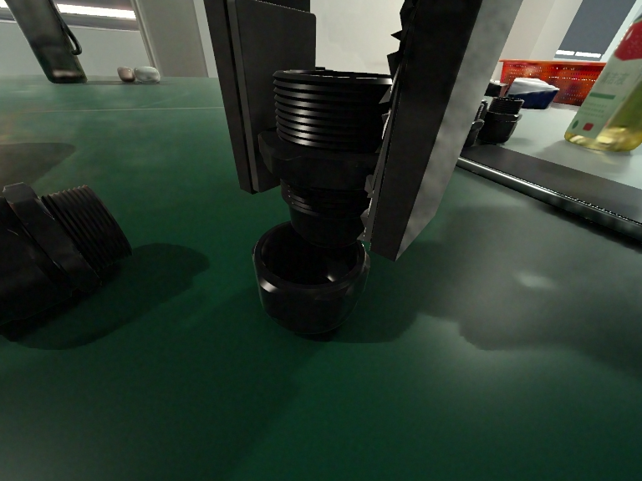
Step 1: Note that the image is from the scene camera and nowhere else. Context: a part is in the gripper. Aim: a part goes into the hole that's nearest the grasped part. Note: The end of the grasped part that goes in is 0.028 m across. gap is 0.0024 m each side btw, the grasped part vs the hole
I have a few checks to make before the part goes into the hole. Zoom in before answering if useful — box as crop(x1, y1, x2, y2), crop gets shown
crop(170, 0, 530, 360)
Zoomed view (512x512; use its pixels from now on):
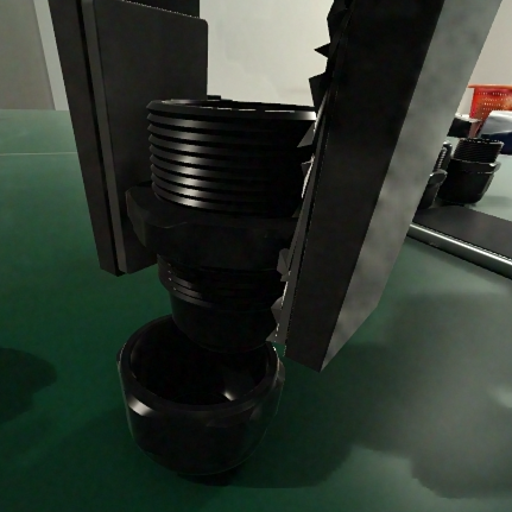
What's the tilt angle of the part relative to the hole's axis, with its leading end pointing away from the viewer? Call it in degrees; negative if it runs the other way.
-1
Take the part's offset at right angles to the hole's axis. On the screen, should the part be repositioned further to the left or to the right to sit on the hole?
It should be repositioned further to the left.
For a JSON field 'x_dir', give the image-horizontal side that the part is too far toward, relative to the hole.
right
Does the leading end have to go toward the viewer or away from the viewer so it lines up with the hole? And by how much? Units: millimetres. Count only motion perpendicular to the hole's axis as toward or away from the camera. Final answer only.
5.4 mm toward
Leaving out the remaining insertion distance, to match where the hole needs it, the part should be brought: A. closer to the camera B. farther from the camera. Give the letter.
A
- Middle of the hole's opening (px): (200,352)
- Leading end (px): (228,328)
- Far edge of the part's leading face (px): (228,304)
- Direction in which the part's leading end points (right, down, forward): [-0.04, 0.80, 0.60]
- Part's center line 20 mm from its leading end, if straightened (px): (234,251)
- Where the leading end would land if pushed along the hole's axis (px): (227,340)
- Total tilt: 1 deg
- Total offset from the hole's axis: 8.5 mm
